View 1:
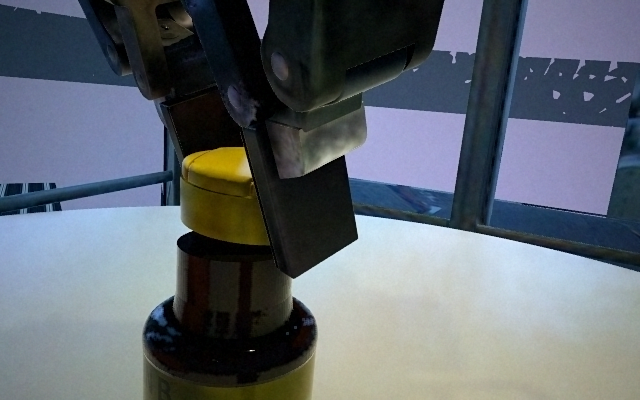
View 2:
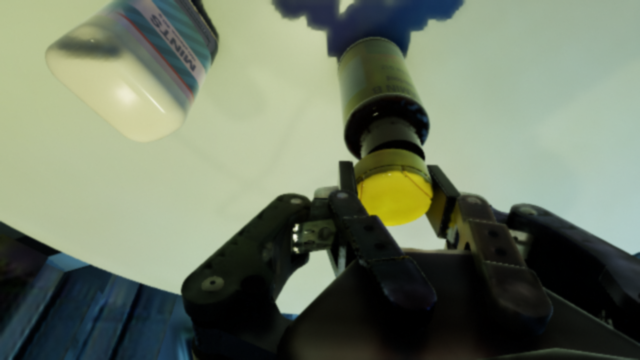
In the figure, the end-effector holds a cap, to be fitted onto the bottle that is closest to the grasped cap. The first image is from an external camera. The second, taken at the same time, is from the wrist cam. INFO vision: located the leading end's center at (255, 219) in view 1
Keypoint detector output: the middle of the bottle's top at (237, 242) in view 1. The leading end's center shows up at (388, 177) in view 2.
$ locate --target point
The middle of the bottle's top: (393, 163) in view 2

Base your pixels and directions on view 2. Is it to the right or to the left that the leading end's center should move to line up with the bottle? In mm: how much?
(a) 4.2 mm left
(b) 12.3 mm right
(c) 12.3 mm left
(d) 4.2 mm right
d

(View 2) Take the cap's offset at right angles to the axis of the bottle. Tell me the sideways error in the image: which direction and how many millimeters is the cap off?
Left, 4.2 mm

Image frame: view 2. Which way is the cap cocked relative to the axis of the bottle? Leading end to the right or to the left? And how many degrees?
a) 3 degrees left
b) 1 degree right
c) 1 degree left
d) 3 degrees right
d

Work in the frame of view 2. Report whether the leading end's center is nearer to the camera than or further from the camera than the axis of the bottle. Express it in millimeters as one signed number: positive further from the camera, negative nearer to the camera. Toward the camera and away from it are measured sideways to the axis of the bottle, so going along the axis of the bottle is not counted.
2.1

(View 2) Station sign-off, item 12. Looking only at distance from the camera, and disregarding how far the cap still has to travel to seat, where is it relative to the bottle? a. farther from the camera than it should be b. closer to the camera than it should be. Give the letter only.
a

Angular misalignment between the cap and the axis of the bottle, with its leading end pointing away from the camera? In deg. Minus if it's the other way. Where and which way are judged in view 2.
1
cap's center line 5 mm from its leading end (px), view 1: (256, 201)
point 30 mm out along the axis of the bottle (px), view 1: (242, 134)
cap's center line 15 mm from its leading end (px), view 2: (391, 200)
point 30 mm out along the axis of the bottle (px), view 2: (404, 208)
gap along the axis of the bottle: 7.2 mm
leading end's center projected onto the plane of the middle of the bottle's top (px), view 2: (386, 168)
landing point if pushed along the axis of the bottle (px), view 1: (253, 243)
